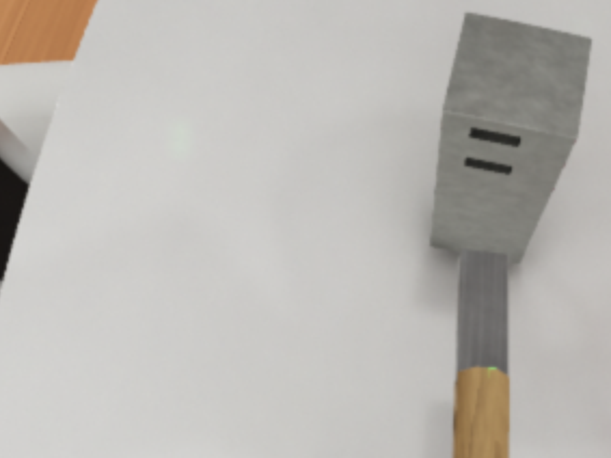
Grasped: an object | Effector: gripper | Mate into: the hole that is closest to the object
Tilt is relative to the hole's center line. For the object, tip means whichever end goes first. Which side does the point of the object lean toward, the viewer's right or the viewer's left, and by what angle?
The viewer's left, 8°
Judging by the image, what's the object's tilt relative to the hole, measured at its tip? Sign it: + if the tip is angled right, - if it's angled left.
-8°
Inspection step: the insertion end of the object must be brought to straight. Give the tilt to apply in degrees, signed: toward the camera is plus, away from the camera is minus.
14°
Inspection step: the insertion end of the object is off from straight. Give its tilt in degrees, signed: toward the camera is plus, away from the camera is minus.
-14°
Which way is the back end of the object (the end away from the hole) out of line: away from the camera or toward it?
Toward it
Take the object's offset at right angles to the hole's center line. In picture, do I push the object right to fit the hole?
No
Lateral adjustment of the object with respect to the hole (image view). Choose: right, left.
Left
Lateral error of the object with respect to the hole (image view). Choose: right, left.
Right
